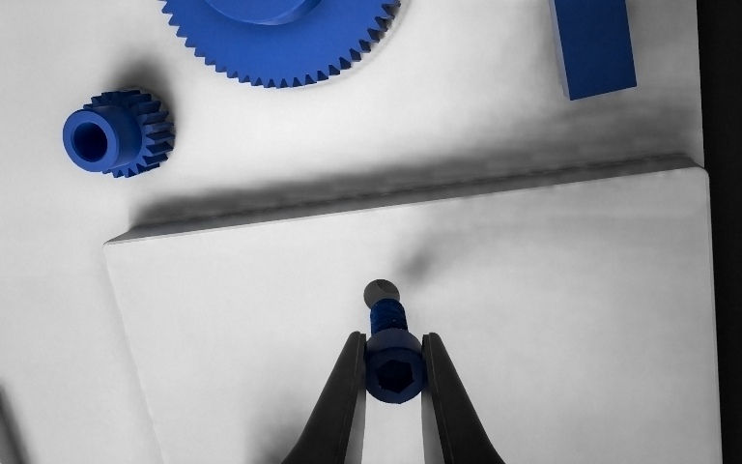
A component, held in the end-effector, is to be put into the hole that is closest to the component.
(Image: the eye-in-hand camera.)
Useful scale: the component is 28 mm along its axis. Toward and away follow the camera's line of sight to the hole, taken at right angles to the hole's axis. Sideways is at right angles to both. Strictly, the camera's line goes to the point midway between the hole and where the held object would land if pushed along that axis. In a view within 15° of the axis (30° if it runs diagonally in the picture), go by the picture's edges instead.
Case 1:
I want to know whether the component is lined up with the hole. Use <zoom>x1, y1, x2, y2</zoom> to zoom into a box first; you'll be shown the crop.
<zoom>310, 230, 470, 390</zoom>
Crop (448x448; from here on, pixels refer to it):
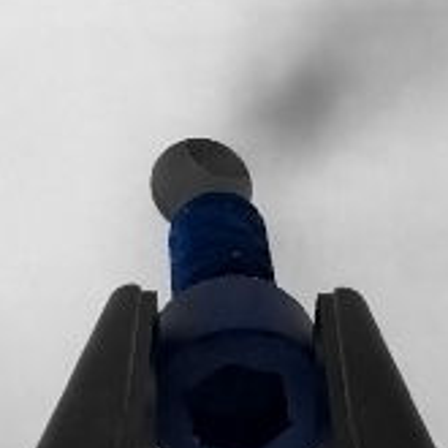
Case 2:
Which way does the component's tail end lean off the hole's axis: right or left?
Right
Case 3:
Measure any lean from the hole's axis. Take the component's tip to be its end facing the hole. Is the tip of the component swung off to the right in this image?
No.
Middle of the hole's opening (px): [200, 187]
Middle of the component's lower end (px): [216, 233]
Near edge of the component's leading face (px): [237, 191]
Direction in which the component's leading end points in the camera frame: [-0.03, -0.31, 0.95]
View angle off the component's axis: 26 deg
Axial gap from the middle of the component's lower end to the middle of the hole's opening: 8.4 mm
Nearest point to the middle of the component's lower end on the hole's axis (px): [181, 224]
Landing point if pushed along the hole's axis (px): [234, 196]
